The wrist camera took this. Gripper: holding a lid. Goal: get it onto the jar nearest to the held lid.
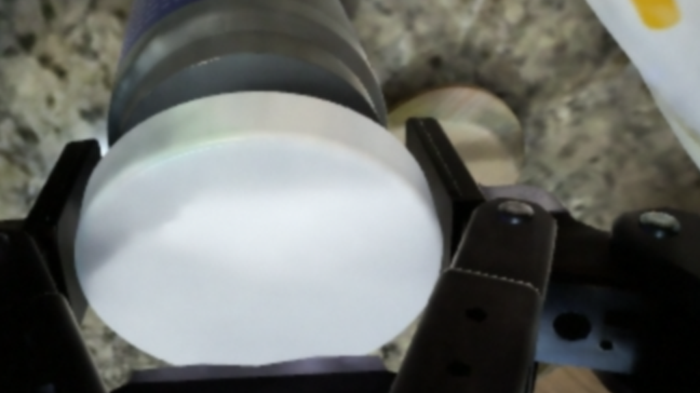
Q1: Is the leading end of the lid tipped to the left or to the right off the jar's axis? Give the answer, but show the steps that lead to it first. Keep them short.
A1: Leading end at [258, 231]
10 mm back along its center line: [258, 273]
If it were straight, that would be at [261, 267]
The difference has a component of 3.2 px to the left
At about 5.65 px/mm, that's 3.2 / 5.65 = 0.6 mm
Its rear end leans asin(0.6 / 10) = 3° that way, so its leading end points to the right
So: right

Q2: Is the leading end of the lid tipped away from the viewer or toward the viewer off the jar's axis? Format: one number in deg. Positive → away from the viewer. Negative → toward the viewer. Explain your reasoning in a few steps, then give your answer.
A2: Leading end at [258, 231]
10 mm back along its center line: [258, 273]
If it were straight, that would be at [261, 267]
The difference has a component of 5.8 px away from the viewer
At about 4.26 px/mm, that's 5.8 / 4.26 = 1.4 mm
Its rear end leans asin(1.4 / 10) = 8° that way, so its leading end points toward the viewer
So: -8

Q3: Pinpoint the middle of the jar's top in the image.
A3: [252, 181]

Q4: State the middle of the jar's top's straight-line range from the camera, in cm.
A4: 14.5 cm

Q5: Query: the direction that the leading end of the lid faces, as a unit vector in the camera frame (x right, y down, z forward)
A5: [-0.01, -0.63, 0.78]

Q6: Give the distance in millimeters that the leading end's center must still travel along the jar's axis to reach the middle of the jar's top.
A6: 15.9 mm

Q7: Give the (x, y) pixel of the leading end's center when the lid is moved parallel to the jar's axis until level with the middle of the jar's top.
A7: [253, 182]
